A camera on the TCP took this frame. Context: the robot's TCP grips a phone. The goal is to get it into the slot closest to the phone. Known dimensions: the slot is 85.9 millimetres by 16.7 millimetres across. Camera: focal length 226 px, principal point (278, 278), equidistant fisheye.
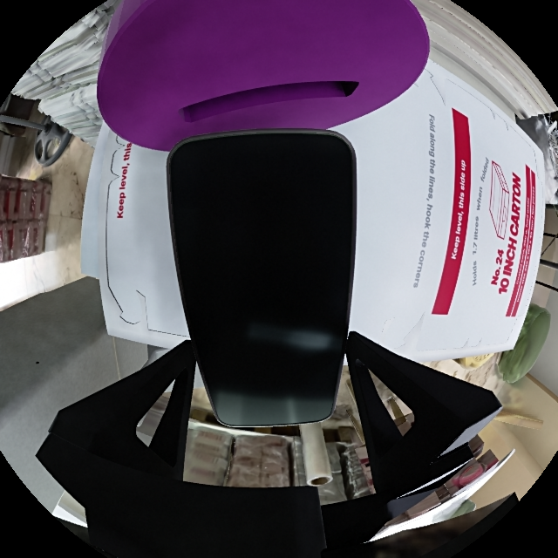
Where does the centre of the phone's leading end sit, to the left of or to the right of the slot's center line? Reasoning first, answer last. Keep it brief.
Leading end at (259, 130), slot at (271, 94)
Gap along the axis ≈ 21.6 mm
Pushed straight in, it lands at (249, 91)
Its miss has a component of 19.4 px left
Scale that way ≈ 2.23 px/mm
Offset = 19.4 / 2.23 = 8.7 mm
=> left
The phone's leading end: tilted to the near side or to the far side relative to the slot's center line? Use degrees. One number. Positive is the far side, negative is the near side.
-4
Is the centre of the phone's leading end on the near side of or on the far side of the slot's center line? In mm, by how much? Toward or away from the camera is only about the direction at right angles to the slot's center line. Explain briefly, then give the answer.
Leading end at (259, 130), slot at (271, 94)
Gap along the axis ≈ 21.6 mm
Pushed straight in, it lands at (249, 91)
Its miss has a component of 8.5 px to the near side
Scale that way ≈ 1.07 px/mm
Offset = 8.5 / 1.07 = 7.9 mm
=> 7.9 mm to the near side
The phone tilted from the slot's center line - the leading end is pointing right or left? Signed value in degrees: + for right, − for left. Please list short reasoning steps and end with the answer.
Leading end at (259, 130)
50 mm back along its center line: (264, 246)
If it were straight, that would be at (285, 244)
The difference has a component of 22.4 px left
At about 2.38 px/mm, that's 22.4 / 2.38 = 9.4 mm
Its rear end leans asin(9.4 / 50) = 11° that way, so its leading end points right
=> +11
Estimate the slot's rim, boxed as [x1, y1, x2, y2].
[175, 81, 361, 124]
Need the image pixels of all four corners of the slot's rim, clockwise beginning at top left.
(175, 110), (361, 81), (349, 96), (187, 124)
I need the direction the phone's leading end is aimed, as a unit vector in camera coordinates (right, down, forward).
[-0.03, -0.94, -0.33]
